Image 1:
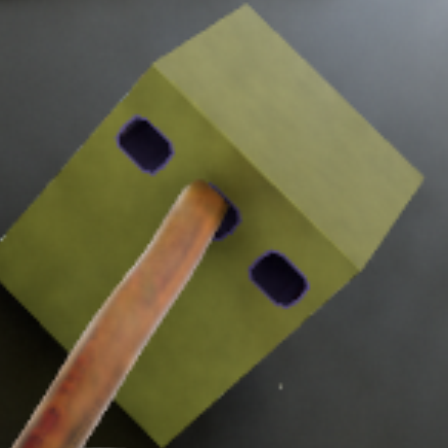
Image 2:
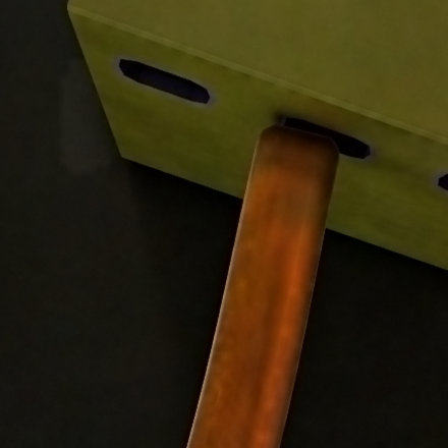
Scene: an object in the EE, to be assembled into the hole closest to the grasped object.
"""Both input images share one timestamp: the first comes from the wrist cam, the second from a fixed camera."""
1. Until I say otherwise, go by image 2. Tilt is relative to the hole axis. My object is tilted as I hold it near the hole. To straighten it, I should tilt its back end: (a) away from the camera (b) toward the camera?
a

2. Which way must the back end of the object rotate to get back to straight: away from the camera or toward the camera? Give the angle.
Away from the camera, 2.8°

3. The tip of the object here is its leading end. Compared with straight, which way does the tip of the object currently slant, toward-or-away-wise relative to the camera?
Away from the camera

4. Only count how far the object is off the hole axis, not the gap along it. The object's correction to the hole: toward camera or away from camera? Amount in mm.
Away from camera, 1.6 mm.

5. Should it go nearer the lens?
No

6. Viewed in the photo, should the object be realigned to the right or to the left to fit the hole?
Right

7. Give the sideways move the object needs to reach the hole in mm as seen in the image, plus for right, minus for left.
+2.7 mm

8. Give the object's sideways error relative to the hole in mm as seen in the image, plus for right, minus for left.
-2.7 mm

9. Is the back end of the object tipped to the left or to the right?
right
